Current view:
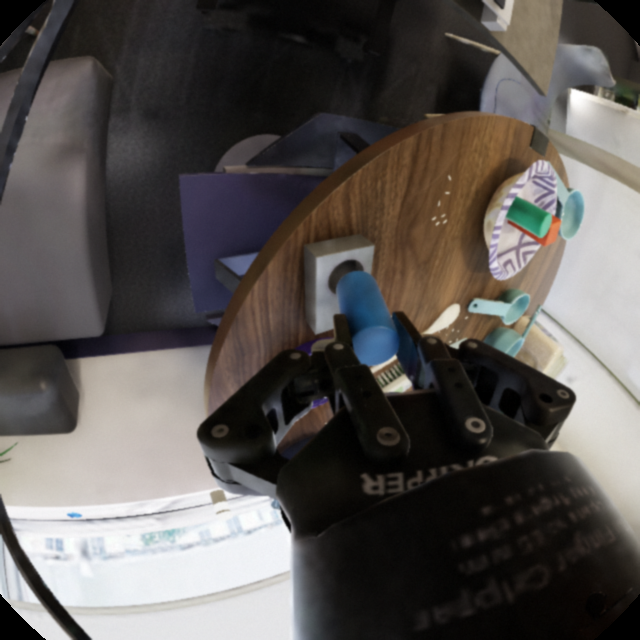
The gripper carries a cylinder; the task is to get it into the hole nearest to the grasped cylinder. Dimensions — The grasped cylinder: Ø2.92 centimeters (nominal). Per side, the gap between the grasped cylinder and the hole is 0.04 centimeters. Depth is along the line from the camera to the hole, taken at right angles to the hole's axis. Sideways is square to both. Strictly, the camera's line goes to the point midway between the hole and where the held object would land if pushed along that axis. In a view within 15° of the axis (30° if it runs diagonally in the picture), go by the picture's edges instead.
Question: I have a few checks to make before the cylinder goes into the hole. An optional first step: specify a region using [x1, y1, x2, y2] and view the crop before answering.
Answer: [280, 190, 460, 370]
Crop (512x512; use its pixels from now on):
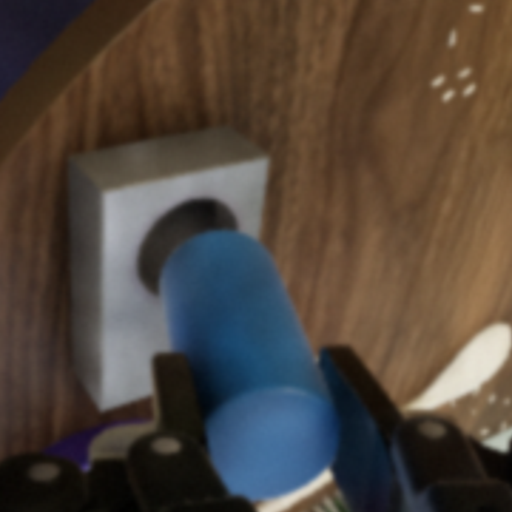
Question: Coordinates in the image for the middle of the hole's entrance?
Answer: x=189, y=249
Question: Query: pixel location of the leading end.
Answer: x=218, y=281
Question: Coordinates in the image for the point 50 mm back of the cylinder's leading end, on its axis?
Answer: x=258, y=414
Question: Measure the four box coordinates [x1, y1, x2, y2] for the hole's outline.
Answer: [137, 198, 238, 298]
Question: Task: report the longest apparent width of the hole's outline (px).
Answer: 117 px
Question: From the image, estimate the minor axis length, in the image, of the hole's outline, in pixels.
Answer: 82 px
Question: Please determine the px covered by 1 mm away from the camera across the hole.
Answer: 2.8
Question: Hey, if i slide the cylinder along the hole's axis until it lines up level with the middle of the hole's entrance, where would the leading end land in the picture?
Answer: x=188, y=251
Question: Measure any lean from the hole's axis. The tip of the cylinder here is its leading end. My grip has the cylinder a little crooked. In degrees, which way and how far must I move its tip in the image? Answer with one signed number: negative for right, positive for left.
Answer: 14°
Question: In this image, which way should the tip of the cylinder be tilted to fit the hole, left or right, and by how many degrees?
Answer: Left, 14 degrees
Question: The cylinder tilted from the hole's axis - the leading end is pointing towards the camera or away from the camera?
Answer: away
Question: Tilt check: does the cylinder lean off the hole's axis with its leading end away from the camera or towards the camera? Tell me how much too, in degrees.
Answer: away, 18 degrees
